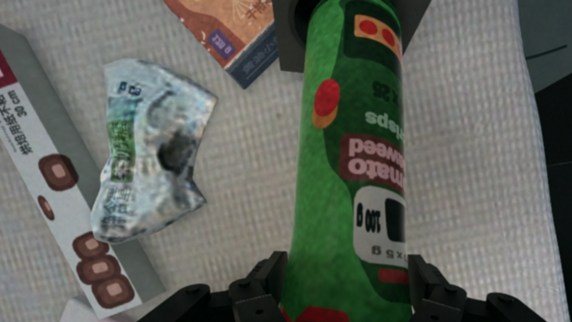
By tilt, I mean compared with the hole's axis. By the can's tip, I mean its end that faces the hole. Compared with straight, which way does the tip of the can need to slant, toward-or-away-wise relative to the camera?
Toward the camera
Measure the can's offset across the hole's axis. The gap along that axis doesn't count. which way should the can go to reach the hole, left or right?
left
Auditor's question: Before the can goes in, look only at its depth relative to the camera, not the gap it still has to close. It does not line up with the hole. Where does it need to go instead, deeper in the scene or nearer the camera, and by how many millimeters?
Nearer the camera, 3 mm
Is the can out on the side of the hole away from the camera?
Yes
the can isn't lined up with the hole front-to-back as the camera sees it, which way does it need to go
forward, toward the camera
